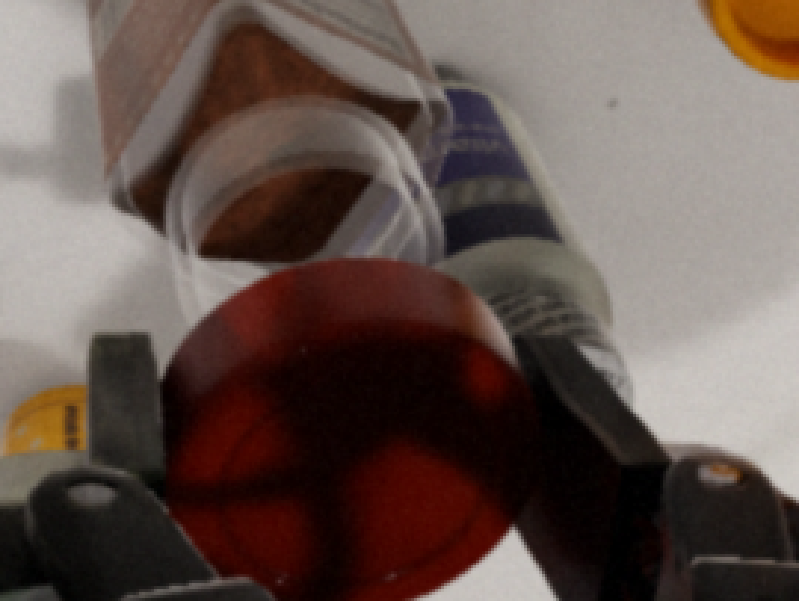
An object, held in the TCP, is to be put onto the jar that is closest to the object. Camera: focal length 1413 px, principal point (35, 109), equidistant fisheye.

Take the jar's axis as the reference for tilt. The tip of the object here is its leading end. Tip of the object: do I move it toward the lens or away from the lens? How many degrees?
Toward the lens, 5°
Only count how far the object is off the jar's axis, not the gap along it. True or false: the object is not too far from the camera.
True
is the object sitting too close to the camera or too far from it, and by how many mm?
too close to the camera, 3.3 mm
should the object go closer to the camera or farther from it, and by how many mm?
farther from the camera, 3.3 mm
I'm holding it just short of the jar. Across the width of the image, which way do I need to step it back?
To the right.
